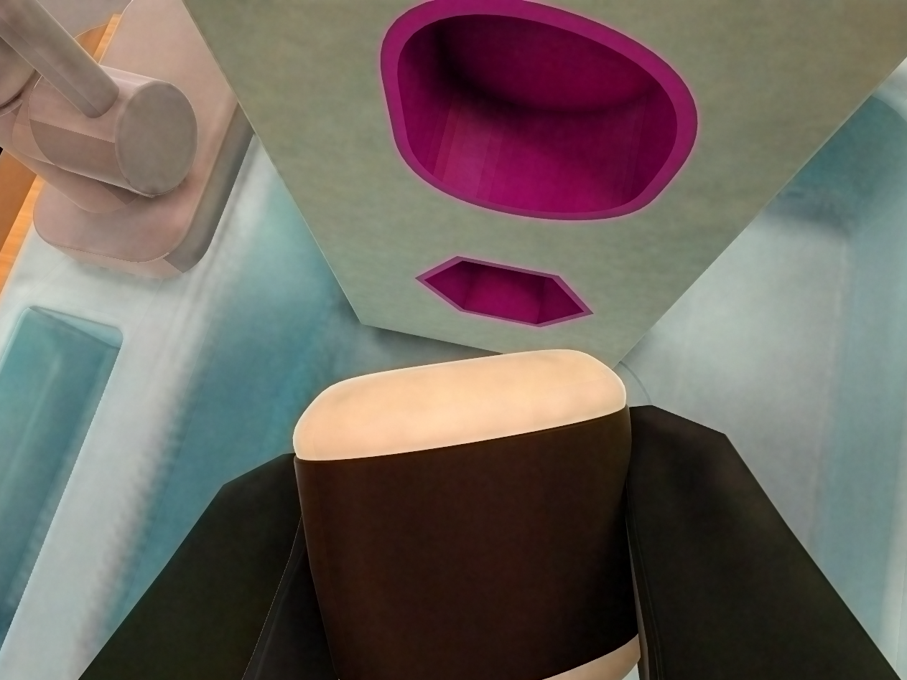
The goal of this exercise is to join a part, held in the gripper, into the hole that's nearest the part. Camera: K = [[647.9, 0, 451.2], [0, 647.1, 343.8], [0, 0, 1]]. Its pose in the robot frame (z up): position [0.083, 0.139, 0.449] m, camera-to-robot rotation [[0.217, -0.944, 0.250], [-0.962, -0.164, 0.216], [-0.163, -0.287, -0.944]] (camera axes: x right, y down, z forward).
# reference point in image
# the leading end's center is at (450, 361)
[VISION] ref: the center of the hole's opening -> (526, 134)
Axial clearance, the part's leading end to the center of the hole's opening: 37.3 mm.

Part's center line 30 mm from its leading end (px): (489, 633)
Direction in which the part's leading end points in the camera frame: [-0.14, -0.99, 0.04]
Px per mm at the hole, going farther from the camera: 4.1
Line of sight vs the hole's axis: 57°
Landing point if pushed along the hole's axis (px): (515, 78)
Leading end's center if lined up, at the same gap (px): (471, 386)
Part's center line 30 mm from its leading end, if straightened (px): (384, 648)

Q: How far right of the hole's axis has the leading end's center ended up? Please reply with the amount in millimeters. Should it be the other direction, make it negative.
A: -3

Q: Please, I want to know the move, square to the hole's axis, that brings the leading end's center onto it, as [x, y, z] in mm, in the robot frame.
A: [0.0, -0.8, -11.7]

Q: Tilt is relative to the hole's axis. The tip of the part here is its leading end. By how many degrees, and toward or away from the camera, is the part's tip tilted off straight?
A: 13 degrees, toward the camera.

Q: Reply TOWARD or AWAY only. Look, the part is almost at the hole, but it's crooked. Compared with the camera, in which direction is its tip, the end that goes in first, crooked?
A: TOWARD

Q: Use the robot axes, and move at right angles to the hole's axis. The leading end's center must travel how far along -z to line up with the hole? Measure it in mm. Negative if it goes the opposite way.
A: 12

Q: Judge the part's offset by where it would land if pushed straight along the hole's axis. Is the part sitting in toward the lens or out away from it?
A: in

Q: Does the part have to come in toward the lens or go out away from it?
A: out

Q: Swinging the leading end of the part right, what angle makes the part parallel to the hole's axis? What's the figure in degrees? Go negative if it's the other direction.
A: 21

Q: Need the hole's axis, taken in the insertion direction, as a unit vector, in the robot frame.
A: [1.00, 0.00, 0.00]
